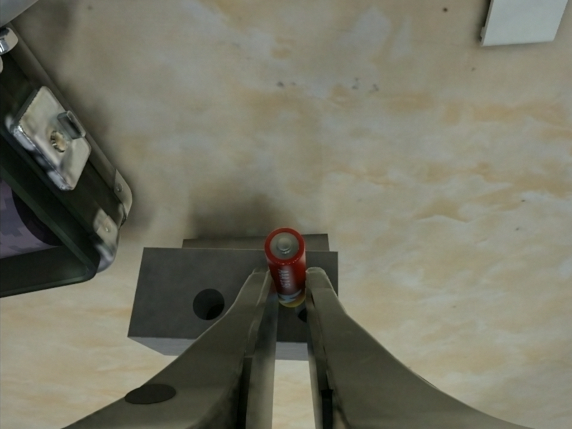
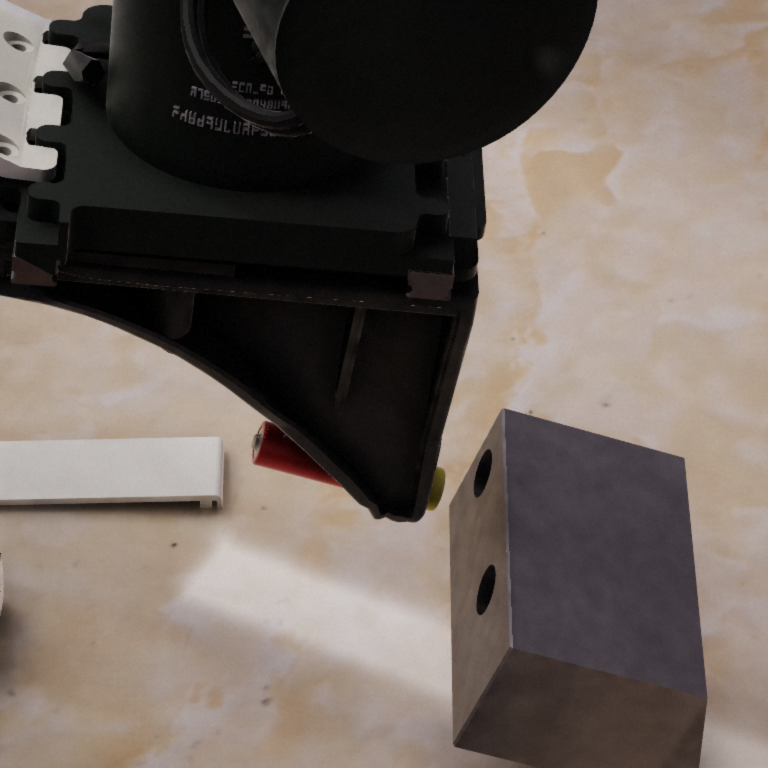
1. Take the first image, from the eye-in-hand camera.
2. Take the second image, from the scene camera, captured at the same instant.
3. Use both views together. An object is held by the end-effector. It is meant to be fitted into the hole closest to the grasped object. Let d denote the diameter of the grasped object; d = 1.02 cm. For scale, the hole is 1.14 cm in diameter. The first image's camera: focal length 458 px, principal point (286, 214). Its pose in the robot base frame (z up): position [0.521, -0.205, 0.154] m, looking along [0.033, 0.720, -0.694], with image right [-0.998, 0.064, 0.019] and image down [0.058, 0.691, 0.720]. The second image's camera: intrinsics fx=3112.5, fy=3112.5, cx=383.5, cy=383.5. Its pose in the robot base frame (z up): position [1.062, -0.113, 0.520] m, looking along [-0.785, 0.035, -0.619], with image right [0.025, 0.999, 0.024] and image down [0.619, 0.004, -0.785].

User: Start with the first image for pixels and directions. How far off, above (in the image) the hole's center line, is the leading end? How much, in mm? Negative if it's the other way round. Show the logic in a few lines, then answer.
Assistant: Leading end at (291, 292), hole at (311, 307)
Gap along the axis ≈ 9.7 mm
Pushed straight in, it lands at (292, 300)
Its miss has a component of 7.5 px up in the image
Scale that way ≈ 2.81 px/mm
Offset = 7.5 / 2.81 = 2.7 mm
Answer: +2.7

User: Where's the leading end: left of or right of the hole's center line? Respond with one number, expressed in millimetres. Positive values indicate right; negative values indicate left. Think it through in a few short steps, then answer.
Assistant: Leading end at (291, 292), hole at (311, 307)
Gap along the axis ≈ 9.7 mm
Pushed straight in, it lands at (292, 300)
Its miss has a component of 18.6 px left
Scale that way ≈ 2.84 px/mm
Offset = 18.6 / 2.84 = 6.5 mm
Answer: -6.5

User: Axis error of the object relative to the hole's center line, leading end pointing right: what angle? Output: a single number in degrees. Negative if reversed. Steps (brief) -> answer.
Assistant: Leading end at (291, 292)
30 mm back along its center line: (286, 263)
If it were straight, that would be at (286, 263)
The difference has a component of 0.4 px right
At about 3.63 px/mm, that's 0.4 / 3.63 = 0.1 mm
Its back end leans asin(0.1 / 30) = 0° that way
Answer: 0
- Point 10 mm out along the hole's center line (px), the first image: (311, 300)
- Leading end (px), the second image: (439, 490)
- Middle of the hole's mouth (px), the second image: (482, 473)
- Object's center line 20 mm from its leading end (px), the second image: (356, 468)
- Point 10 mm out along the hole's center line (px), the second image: (441, 462)
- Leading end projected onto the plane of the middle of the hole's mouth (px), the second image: (479, 501)
